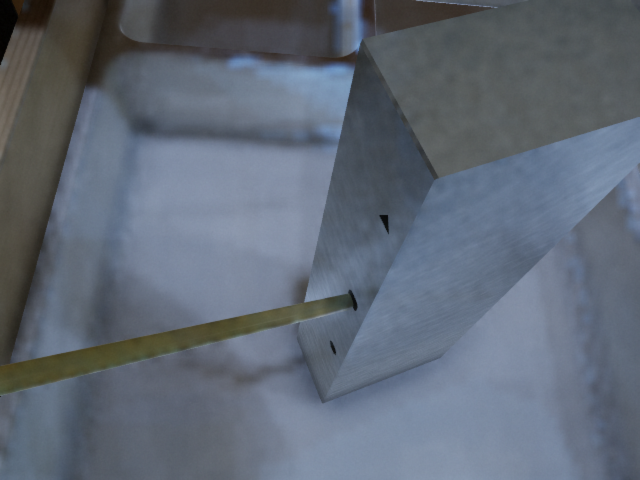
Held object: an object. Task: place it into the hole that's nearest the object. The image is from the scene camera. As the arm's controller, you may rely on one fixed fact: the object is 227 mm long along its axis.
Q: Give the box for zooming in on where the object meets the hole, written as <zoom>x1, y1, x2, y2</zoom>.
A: <zoom>270, 230, 410, 370</zoom>
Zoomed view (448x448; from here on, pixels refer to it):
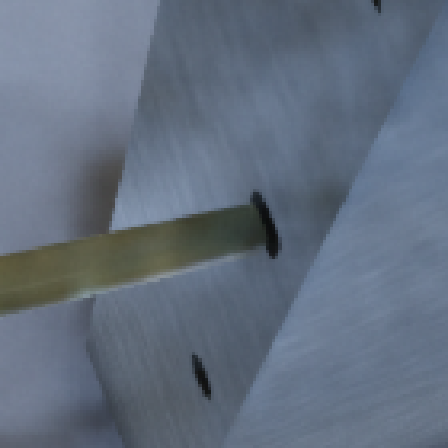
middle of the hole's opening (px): (264, 224)
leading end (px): (253, 229)
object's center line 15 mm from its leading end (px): (87, 266)
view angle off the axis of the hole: 75°
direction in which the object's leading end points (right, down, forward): [0.90, -0.16, 0.41]
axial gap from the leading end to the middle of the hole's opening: 2 mm

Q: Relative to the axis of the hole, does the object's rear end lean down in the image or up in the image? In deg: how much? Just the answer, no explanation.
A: up, 6°

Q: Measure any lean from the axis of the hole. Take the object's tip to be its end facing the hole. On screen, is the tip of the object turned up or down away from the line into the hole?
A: down

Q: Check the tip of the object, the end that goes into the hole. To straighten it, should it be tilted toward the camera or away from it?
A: Toward the camera

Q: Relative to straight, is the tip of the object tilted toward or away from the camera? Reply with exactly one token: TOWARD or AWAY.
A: AWAY

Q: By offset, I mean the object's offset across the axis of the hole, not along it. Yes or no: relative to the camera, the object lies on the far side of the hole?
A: No

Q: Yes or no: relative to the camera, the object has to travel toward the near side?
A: No
